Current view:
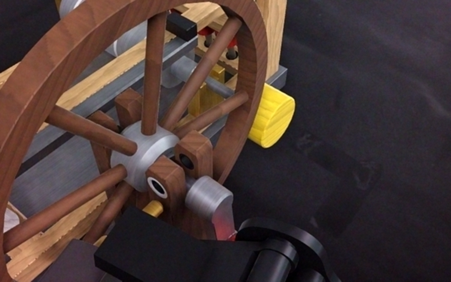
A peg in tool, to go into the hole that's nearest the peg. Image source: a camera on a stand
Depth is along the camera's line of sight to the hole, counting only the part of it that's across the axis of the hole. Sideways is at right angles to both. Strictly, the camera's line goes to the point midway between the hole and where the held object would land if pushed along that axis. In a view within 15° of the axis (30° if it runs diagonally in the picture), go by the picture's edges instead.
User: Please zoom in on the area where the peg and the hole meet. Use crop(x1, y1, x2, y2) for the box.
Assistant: crop(120, 150, 220, 250)
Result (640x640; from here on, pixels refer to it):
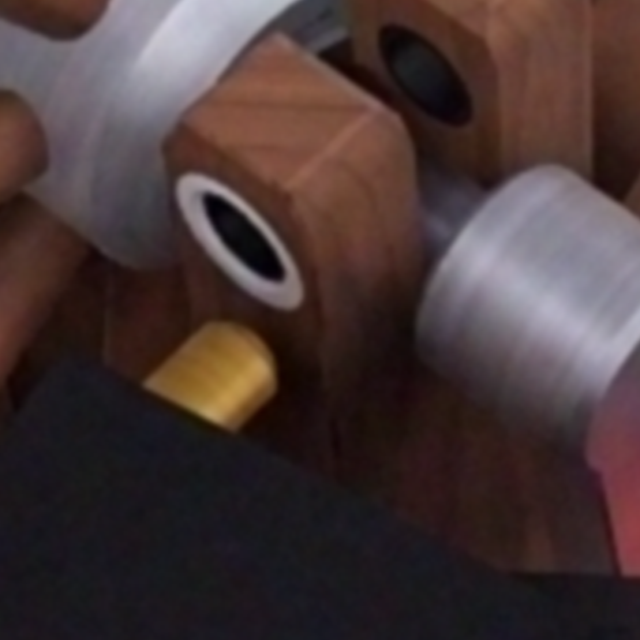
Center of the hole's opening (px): [241, 240]
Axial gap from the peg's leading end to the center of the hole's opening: 3.2 mm
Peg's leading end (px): [252, 347]

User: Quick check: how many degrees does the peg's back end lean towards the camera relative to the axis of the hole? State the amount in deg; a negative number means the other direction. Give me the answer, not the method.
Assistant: 2
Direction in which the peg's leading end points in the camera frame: [0.62, -0.60, 0.51]
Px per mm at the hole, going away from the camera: 6.4
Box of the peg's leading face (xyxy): [216, 310, 287, 383]

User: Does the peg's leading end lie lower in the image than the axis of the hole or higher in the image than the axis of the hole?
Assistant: Lower
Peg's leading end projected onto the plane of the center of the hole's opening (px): [294, 306]
